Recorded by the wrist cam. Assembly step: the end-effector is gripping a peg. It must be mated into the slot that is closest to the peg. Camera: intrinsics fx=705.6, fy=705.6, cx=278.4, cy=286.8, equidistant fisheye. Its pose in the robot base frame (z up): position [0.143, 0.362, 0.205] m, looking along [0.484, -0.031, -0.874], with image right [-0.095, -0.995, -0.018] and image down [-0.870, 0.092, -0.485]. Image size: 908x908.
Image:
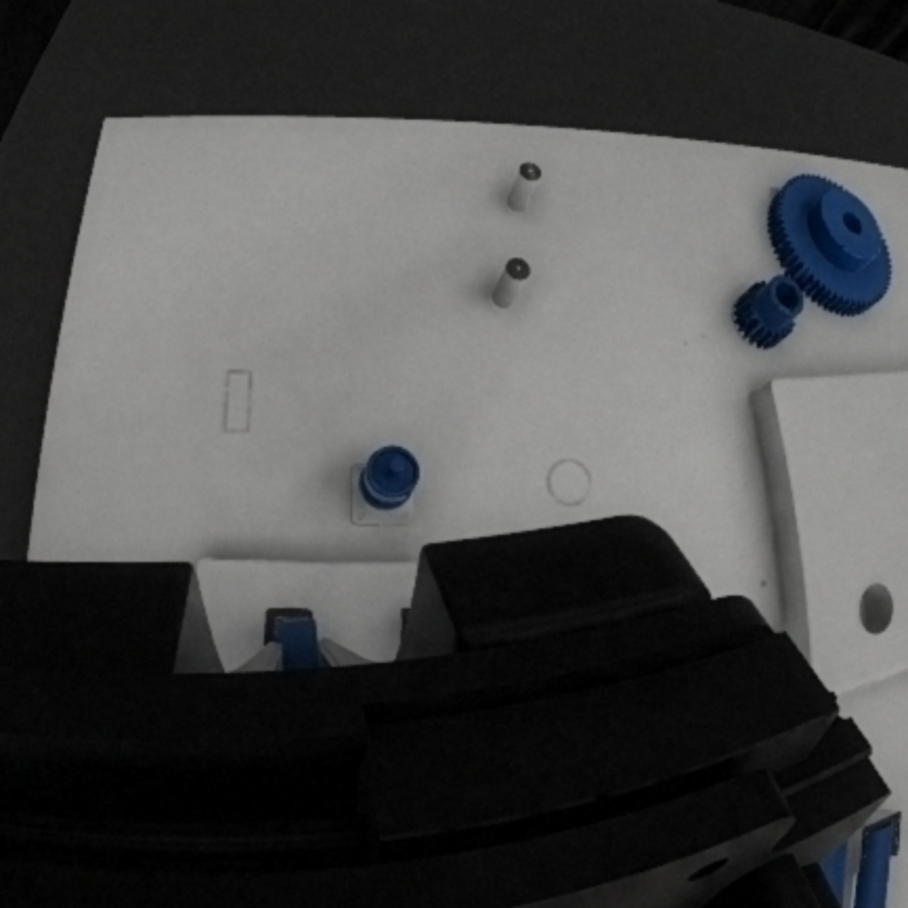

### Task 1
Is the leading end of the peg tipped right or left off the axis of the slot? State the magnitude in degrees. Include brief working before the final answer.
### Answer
Leading end at (299, 652)
10 mm back along its center line: (300, 662)
If it were straight, that would be at (299, 652)
The difference has a component of 0.6 px right
At about 4.23 px/mm, that's 0.6 / 4.23 = 0.1 mm
Its back end leans asin(0.1 / 10) = 1° that way, so its leading end points left
Final answer: left, 1°
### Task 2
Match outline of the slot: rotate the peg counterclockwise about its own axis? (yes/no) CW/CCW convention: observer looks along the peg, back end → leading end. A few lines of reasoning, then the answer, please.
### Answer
Across its leading end, its midline runs from (286, 653) to (312, 650)
Matched to the slot, that would run from (286, 651) to (312, 652)
So it's rolled about 8° counterclockwise
Final answer: no
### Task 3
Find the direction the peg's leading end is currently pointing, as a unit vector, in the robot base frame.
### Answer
[0.25, -0.01, -0.97]
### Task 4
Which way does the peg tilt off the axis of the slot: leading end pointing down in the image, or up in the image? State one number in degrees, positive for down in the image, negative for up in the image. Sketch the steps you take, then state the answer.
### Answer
Leading end at (299, 652)
10 mm back along its center line: (300, 662)
If it were straight, that would be at (299, 652)
The difference has a component of 10.2 px down in the image
At about 4.04 px/mm, that's 10.2 / 4.04 = 2.5 mm
Its back end leans asin(2.5 / 10) = 14° that way, so its leading end points up in the image
Final answer: -14
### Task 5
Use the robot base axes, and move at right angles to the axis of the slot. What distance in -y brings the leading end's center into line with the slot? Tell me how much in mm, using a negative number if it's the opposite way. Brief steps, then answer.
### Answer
Move right ≈ -2.9 mm, along [-0.10, -1.00, 0.00]
Move down in the image ≈ 0.5 mm, along [-1.00, 0.10, 0.00]
y: -2.9 × -1.0 + 0.5 × 0.1 = 2.9 mm
Final answer: -2.9
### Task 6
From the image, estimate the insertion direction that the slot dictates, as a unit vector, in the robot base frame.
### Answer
[0.00, 0.00, -1.00]
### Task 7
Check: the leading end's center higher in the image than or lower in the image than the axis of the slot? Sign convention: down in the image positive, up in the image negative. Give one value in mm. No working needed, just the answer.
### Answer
-0.5
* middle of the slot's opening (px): (287, 653)
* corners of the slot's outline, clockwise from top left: (274, 617), (303, 617), (301, 690), (272, 689)
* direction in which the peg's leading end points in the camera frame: [0.00, 0.25, 0.97]
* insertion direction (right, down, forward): [0.02, 0.48, 0.87]
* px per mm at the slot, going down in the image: 3.7
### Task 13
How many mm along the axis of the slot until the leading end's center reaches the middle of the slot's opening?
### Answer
Hard to tell when looking along the axis: about 0 to 19 mm. A side view would help.
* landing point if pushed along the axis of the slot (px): (299, 652)
